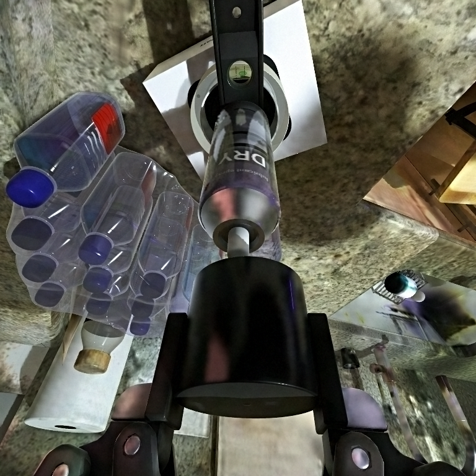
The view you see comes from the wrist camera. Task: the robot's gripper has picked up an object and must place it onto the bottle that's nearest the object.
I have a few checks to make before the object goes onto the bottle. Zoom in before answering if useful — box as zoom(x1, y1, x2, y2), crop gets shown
zoom(150, 220, 350, 420)
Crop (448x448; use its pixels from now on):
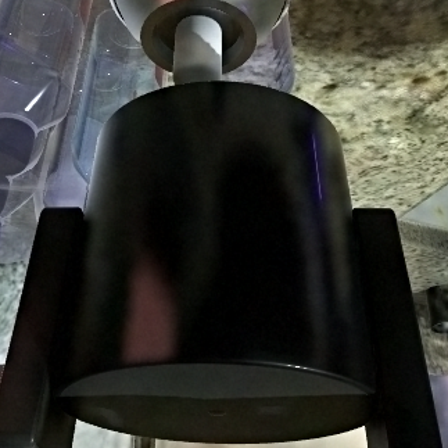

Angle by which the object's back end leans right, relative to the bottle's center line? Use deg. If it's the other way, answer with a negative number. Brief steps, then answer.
Leading end at [218, 158]
30 mm back along its center line: [217, 304]
If it were straight, that would be at [218, 305]
The difference has a component of 1.5 px left
At about 5.66 px/mm, that's 1.5 / 5.66 = 0.3 mm
Its back end leans asin(0.3 / 30) = 1° that way, so its leading end points right
So: -1
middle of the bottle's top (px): [197, 82]
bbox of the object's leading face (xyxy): [96, 80, 341, 217]
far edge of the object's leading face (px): [216, 217]
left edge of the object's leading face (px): [97, 156]
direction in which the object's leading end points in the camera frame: [0.03, -0.72, 0.70]
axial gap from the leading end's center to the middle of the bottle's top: 22.2 mm
